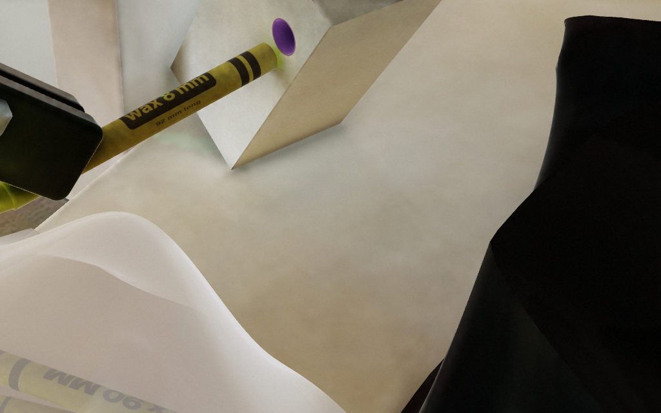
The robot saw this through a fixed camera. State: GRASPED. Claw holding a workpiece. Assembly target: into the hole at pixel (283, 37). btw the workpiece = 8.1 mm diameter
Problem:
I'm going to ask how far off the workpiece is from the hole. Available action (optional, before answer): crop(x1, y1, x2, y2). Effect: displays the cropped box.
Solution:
crop(170, 0, 310, 140)
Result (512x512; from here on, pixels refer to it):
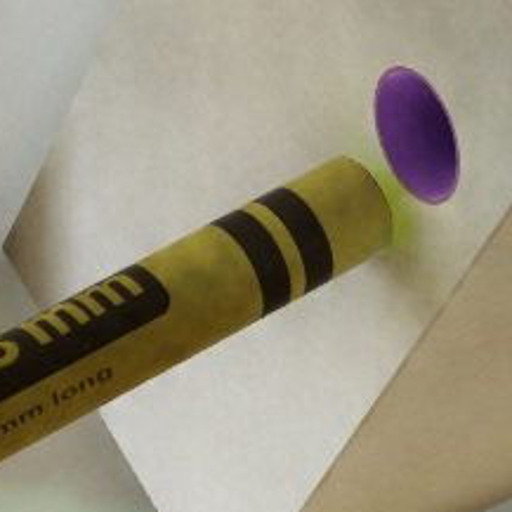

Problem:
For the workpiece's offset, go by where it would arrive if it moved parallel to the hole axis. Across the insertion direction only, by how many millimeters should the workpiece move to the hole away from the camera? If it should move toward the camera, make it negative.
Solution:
-9.1 mm

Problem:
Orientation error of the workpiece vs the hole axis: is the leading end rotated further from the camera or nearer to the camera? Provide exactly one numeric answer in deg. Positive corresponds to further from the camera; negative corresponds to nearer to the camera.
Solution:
-3

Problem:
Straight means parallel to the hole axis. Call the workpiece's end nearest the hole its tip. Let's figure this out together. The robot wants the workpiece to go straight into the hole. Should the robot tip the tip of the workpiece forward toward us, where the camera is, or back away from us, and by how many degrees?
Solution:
Back away from us, 3 degrees.

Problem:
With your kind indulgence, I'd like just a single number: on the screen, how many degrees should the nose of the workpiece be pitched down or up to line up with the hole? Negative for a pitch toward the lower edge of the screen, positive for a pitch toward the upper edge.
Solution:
-7°

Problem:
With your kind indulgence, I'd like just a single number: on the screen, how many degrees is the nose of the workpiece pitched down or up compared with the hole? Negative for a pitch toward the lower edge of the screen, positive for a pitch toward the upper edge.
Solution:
+7°

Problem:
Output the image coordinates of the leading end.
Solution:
[363, 202]

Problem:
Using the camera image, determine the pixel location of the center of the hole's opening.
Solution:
[416, 136]

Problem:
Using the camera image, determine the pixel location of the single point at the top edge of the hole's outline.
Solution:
[393, 73]

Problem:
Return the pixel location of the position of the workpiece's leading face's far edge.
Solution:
[340, 210]

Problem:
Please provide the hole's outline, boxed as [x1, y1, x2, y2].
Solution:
[377, 71, 456, 199]

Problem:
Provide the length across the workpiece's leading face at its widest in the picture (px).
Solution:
108 px

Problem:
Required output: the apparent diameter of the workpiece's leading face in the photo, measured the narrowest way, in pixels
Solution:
49 px

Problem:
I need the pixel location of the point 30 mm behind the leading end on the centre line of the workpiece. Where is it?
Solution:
[41, 375]

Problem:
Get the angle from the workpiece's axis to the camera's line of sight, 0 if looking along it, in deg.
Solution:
62 degrees

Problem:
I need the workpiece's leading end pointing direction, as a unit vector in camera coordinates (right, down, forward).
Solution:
[0.76, -0.48, 0.44]

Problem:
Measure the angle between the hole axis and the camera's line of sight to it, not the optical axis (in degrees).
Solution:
58 degrees

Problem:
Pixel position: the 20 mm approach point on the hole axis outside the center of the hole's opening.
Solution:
[193, 217]

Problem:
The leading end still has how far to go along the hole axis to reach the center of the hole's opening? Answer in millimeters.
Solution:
0.9 mm

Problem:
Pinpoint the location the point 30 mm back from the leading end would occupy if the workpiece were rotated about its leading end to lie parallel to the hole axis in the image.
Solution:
[29, 326]
